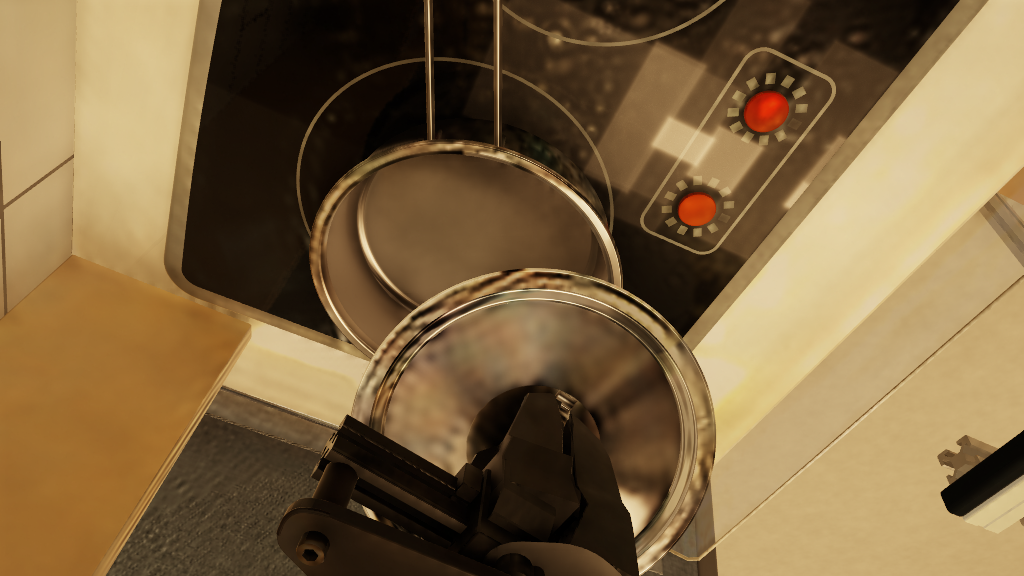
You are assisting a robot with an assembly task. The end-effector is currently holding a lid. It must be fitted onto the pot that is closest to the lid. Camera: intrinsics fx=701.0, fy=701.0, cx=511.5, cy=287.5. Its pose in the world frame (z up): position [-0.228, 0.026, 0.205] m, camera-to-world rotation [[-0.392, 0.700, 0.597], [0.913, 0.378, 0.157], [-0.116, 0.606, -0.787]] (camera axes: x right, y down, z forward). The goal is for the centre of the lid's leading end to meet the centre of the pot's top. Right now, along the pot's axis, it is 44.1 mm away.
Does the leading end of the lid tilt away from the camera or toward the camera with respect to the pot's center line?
Away

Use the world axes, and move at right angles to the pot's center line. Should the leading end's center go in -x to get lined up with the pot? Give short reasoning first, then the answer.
Move right ≈ -28.8 mm, along [-0.25, 0.97, 0.00]
Move away from the camera ≈ -14.8 mm, along [0.97, 0.25, 0.00]
x: -28.8 × -0.25 + -14.8 × 0.97 = -7.2 mm
Answer: Yes

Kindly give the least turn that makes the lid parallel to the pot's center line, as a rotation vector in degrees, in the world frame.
[-3, 26, 0]

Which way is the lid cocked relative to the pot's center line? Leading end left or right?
Left

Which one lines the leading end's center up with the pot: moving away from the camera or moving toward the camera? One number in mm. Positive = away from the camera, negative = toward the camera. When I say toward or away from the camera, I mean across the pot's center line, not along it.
-14.8

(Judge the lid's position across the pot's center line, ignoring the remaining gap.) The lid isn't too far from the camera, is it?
Yes, it is.

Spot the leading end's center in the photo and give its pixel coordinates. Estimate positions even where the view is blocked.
(532, 444)

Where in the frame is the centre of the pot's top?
(463, 286)

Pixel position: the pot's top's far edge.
(448, 394)

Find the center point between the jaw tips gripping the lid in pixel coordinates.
(537, 436)

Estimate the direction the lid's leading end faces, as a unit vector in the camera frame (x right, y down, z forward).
[-0.02, -0.21, 0.98]

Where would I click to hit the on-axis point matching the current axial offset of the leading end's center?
(434, 388)

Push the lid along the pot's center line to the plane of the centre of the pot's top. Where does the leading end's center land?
(545, 338)

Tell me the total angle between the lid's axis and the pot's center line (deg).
26°
